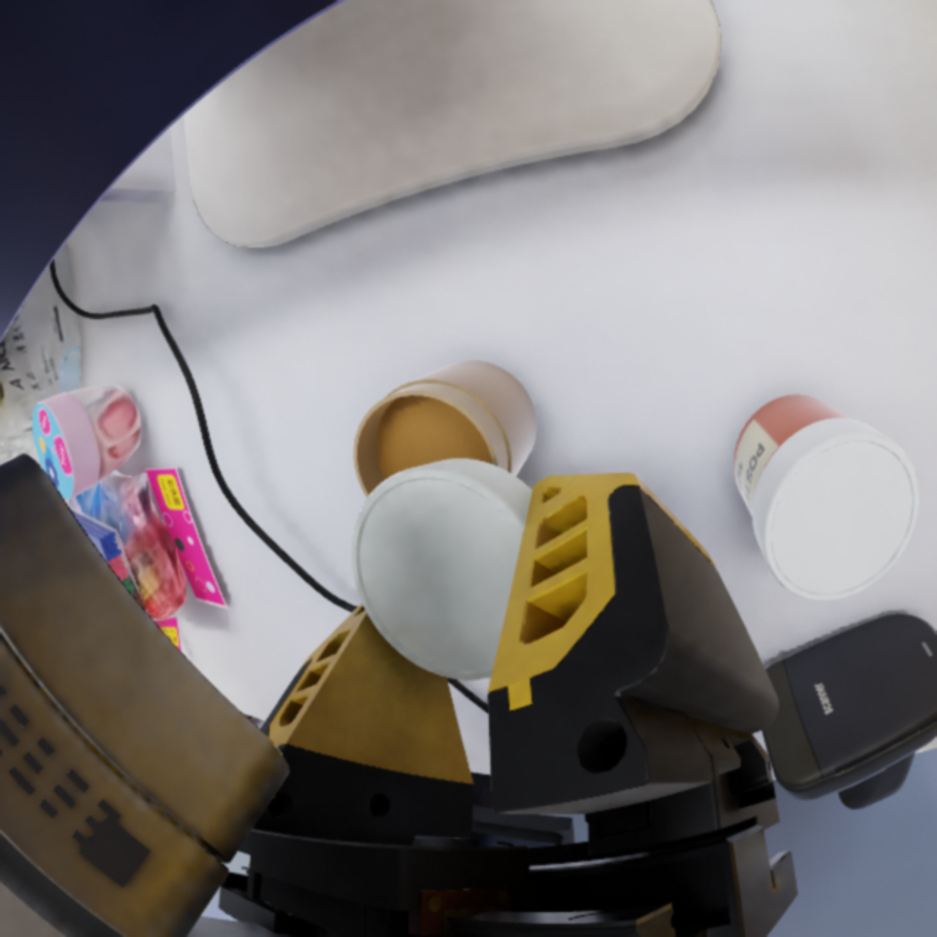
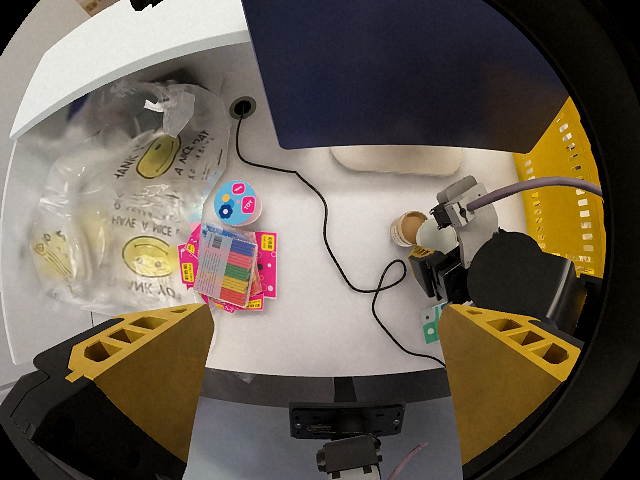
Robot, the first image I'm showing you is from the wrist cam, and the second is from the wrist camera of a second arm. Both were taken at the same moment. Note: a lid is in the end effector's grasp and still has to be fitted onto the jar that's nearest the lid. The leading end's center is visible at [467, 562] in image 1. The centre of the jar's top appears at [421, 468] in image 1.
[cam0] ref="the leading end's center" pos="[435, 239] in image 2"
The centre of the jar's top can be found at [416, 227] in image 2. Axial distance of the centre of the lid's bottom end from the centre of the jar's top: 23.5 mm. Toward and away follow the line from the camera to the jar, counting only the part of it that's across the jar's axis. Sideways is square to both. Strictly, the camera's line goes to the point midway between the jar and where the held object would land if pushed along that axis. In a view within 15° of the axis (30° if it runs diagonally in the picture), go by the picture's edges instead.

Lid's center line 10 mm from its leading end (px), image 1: [448, 575]
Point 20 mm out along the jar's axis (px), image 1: [391, 495]
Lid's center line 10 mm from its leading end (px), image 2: [437, 237]
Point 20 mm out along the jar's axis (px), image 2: [421, 226]
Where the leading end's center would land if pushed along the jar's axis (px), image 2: [428, 240]
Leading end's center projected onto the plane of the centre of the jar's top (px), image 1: [491, 521]
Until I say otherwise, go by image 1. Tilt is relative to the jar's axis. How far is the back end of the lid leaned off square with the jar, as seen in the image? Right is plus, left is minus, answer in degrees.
-14°
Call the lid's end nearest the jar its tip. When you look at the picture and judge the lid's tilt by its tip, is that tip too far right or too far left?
The tip is too far right.
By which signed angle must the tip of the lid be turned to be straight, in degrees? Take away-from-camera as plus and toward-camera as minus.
-3°
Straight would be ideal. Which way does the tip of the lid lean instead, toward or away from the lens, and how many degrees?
Away from the lens, 3°
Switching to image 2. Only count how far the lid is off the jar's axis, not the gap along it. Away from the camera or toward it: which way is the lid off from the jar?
away
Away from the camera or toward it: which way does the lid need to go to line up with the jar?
toward
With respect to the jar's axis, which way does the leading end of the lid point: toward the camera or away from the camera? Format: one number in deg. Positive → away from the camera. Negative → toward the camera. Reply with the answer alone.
5
